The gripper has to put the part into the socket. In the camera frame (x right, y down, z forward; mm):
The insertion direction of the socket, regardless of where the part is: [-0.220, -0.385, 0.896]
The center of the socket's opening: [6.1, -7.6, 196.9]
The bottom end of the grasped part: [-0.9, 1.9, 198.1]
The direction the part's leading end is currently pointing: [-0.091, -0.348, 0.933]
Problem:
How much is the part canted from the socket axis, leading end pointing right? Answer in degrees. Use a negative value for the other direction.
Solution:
7

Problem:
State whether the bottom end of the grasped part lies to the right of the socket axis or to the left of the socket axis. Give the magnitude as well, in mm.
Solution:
left, 7.4 mm

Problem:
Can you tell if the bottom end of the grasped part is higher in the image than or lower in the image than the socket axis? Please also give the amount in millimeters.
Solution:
lower, 9.2 mm

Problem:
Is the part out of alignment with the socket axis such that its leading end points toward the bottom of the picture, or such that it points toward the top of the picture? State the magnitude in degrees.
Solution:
down, 3°
